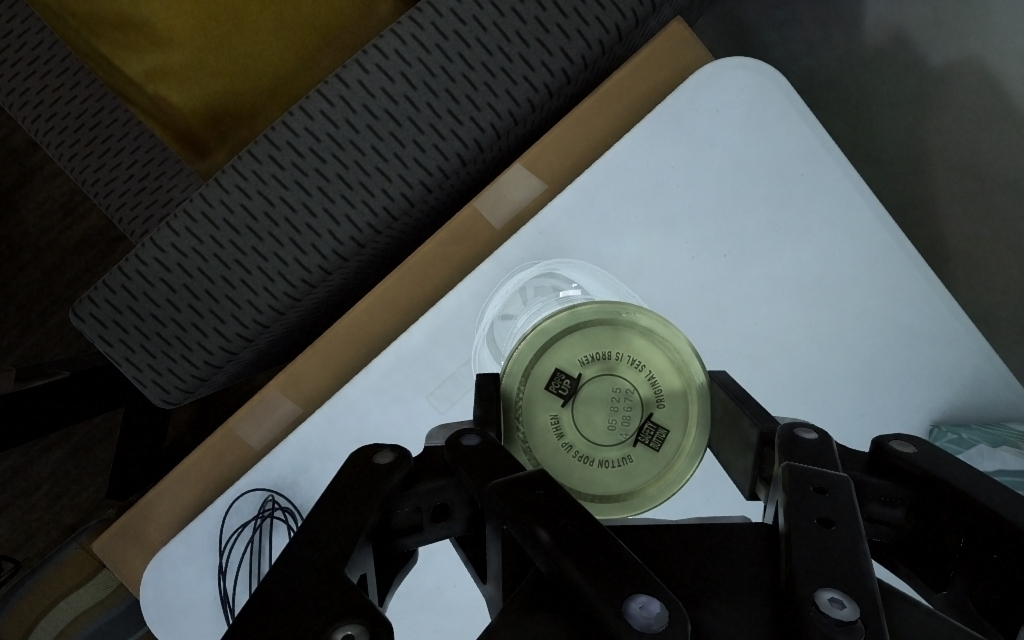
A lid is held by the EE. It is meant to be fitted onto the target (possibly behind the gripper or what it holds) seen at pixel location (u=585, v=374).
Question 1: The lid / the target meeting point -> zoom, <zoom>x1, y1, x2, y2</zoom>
<zoom>430, 190, 780, 540</zoom>
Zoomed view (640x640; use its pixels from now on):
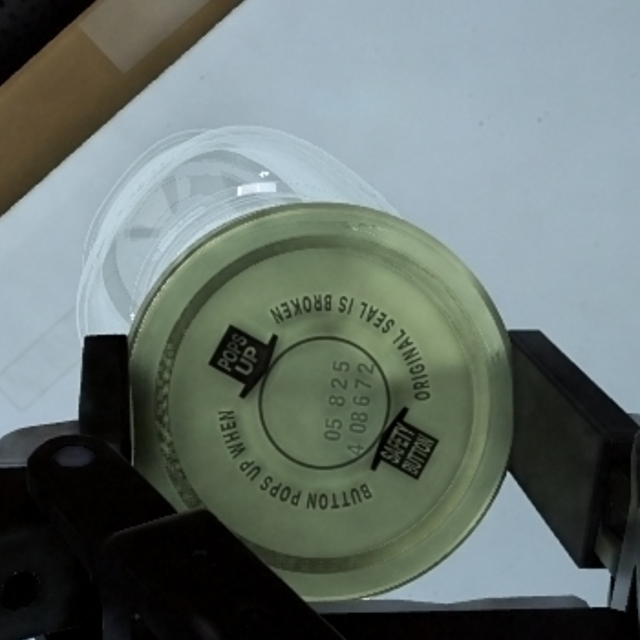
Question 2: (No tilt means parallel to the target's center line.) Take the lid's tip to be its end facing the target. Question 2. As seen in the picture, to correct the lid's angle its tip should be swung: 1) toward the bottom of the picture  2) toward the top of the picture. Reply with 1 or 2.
2
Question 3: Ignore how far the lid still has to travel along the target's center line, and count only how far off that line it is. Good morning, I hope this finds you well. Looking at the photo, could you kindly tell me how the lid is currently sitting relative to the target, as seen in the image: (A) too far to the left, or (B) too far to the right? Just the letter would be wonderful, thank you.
A
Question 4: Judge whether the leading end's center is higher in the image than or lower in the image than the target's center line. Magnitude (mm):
lower, 2.8 mm
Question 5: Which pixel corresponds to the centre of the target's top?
(284, 337)
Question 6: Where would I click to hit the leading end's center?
(309, 393)
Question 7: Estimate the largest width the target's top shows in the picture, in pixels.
281 px
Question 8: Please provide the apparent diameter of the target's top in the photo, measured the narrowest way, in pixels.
272 px
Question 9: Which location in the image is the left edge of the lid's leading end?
(118, 396)
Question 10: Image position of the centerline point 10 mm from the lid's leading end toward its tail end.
(322, 403)
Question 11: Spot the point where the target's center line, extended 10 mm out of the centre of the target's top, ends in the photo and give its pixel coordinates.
(294, 347)
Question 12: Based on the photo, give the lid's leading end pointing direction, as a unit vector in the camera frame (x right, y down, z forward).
[-0.05, 0.00, 1.00]
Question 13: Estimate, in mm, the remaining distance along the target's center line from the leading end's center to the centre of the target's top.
34.8 mm
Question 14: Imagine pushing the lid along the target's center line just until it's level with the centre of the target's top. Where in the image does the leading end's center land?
(274, 350)
